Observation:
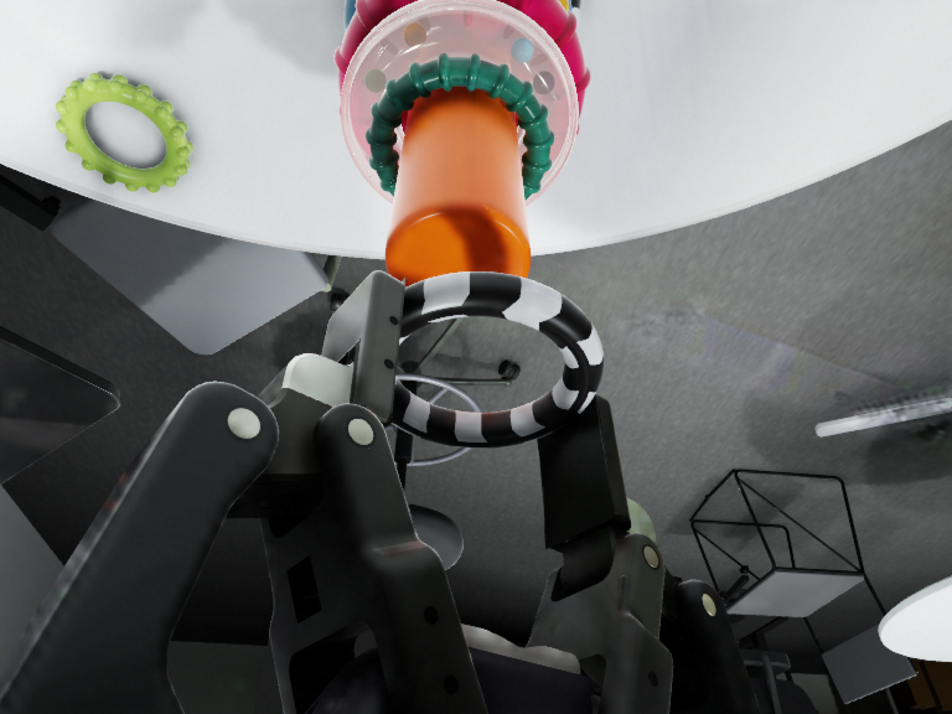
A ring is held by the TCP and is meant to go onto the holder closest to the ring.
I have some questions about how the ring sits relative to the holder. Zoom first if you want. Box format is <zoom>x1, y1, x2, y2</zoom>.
<zoom>330, 170, 640, 480</zoom>
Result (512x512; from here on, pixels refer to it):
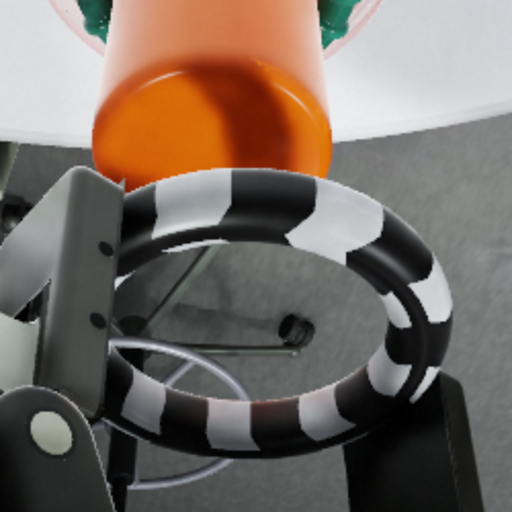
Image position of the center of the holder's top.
(211, 164)
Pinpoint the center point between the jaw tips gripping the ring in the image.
(247, 295)
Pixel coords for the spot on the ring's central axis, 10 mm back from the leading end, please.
(244, 355)
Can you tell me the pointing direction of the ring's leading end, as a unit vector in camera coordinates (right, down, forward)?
[0.01, -0.76, 0.65]
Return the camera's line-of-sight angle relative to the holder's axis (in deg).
42
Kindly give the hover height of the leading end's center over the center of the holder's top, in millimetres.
28.2
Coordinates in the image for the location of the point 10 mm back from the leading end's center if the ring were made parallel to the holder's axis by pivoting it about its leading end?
(245, 355)
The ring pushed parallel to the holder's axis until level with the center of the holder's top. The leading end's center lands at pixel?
(244, 176)
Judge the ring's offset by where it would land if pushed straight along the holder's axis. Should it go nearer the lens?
Yes
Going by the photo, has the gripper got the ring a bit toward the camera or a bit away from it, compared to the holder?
A bit away from the camera, 2.7 mm.
